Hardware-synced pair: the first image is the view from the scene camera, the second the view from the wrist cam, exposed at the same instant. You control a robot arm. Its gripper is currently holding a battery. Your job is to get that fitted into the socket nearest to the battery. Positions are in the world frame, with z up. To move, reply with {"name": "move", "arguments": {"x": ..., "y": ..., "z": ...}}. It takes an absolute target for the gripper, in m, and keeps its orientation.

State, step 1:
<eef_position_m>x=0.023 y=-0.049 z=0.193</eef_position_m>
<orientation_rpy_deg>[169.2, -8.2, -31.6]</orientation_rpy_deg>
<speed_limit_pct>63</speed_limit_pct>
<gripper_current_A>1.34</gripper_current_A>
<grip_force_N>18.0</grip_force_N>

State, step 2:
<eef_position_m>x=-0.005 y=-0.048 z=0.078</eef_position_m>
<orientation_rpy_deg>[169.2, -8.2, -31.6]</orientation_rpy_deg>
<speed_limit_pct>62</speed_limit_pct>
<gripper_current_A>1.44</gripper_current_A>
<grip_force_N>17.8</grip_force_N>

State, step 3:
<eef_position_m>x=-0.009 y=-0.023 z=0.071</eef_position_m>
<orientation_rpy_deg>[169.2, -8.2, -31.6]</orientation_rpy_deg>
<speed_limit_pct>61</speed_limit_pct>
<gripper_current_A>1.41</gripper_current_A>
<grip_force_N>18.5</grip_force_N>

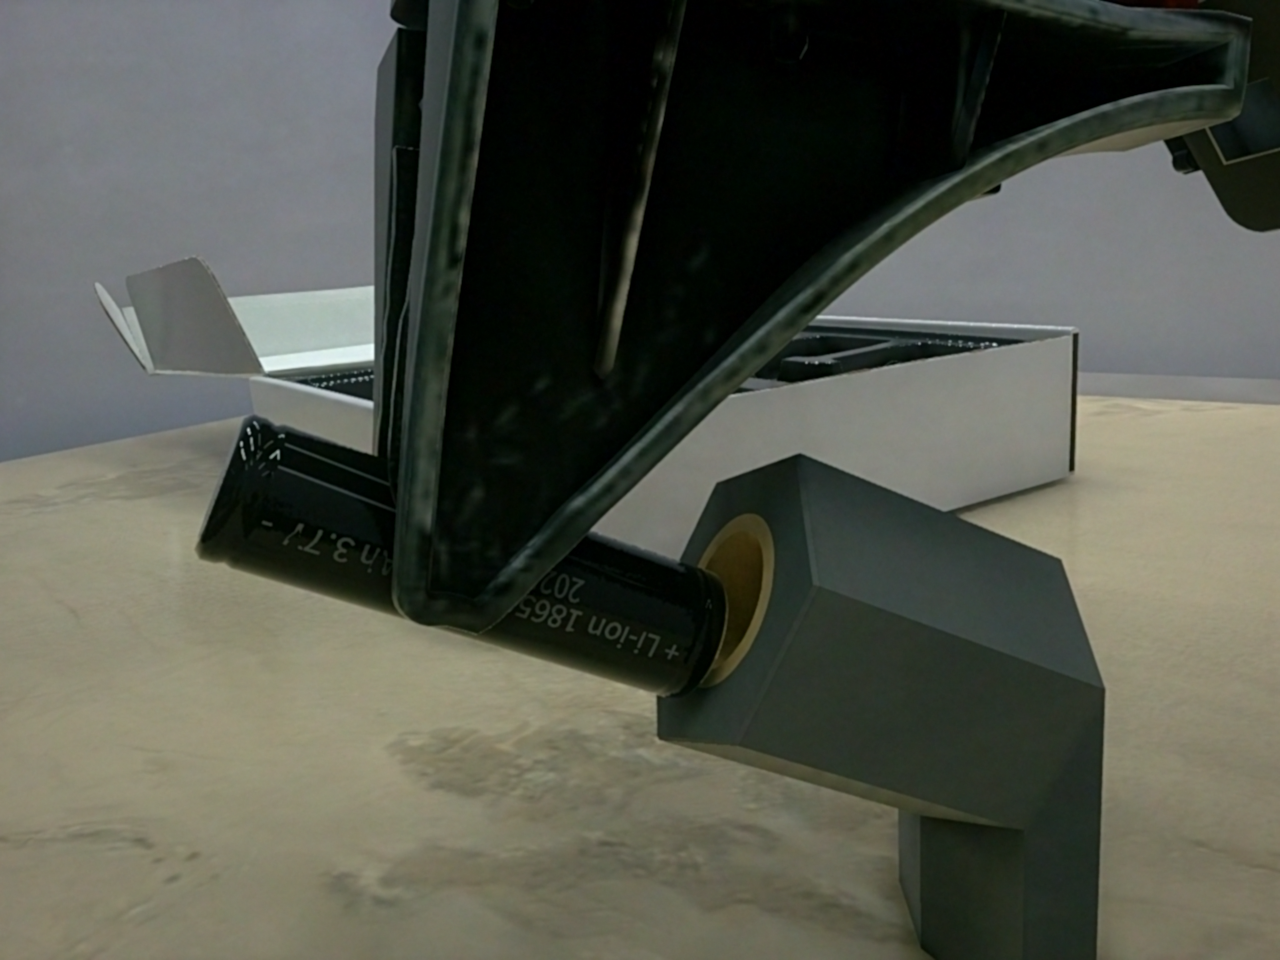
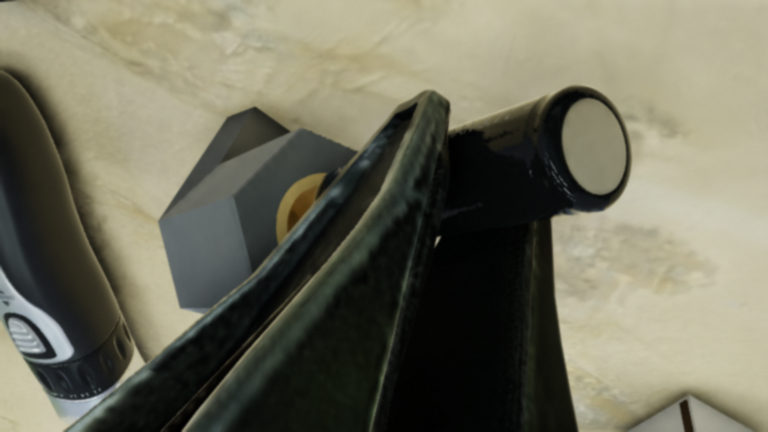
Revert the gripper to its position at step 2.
{"name": "move", "arguments": {"x": -0.005, "y": -0.048, "z": 0.078}}
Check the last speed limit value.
61%
